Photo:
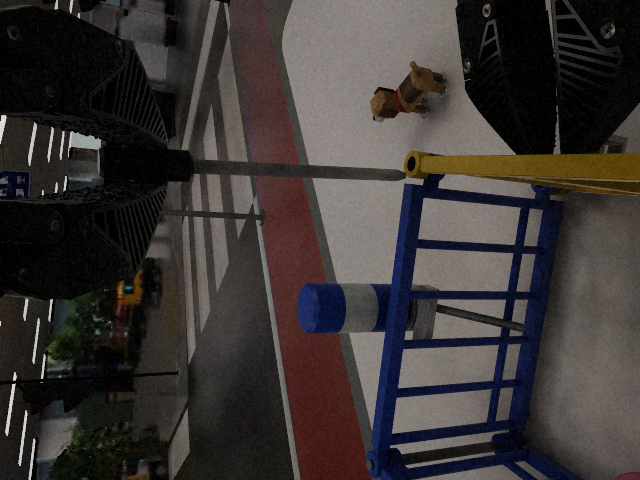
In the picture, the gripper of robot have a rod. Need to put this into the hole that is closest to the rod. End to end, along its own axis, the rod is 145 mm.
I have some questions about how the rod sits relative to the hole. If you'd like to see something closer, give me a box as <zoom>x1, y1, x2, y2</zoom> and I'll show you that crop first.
<zoom>330, 110, 430, 210</zoom>
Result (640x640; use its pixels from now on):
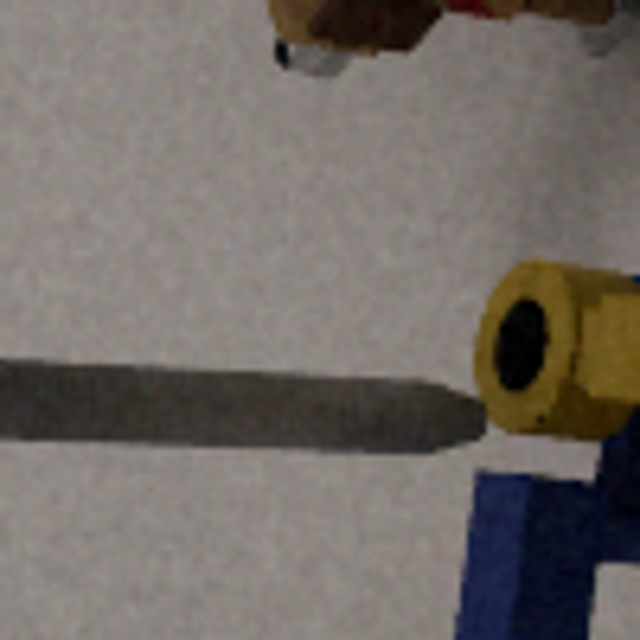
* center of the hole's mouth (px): [520, 345]
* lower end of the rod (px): [475, 420]
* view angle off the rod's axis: 52.3 degrees
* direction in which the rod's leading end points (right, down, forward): [0.88, -0.03, 0.47]
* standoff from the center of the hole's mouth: 1.9 mm
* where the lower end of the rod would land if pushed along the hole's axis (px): [495, 422]
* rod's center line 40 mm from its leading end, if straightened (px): [28, 366]
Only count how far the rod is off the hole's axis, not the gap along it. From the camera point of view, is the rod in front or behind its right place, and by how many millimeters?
Behind, 1.9 mm
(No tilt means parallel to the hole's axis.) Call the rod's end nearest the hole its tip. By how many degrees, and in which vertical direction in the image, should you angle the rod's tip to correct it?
3.4° down
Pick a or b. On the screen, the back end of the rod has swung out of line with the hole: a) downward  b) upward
a
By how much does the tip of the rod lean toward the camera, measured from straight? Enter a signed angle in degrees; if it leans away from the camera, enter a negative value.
-5.4°
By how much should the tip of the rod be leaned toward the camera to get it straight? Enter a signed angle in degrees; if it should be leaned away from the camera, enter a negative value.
5.4°
